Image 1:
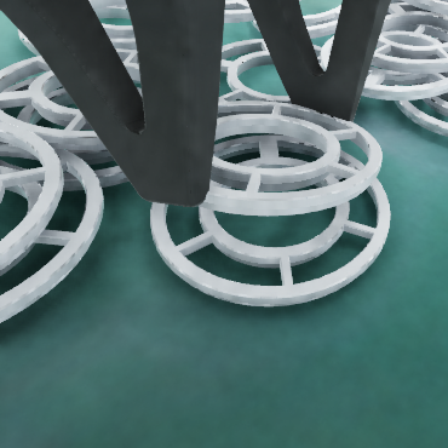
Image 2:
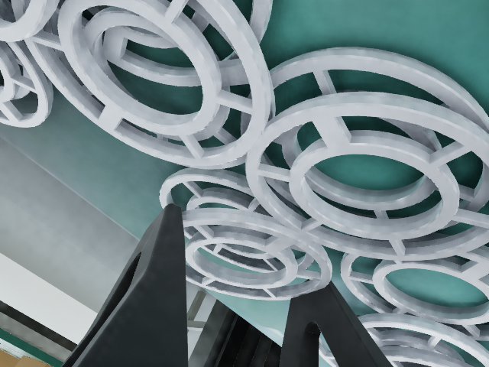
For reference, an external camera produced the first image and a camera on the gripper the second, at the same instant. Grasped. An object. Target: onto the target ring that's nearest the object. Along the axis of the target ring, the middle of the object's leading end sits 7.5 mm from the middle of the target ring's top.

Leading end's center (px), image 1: (265, 157)
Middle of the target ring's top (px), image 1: (276, 201)
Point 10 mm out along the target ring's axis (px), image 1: (278, 166)
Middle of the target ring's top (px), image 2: (233, 230)
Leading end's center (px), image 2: (242, 252)
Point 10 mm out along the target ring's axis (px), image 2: (220, 257)
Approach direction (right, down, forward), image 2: [0.38, -0.76, 0.53]
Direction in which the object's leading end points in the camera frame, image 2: [0.17, -0.82, 0.55]
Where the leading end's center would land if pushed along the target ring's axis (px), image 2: (251, 231)
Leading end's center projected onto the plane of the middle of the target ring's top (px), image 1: (264, 182)
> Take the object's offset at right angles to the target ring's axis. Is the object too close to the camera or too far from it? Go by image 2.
Too close
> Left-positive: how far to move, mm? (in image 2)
5.2 mm
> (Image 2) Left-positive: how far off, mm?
-5.2 mm
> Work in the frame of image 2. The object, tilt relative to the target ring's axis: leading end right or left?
Left
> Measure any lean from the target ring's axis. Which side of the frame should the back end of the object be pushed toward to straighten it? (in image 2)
Left
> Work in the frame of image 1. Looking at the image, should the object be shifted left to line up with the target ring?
No
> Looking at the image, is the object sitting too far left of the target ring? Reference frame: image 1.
Yes
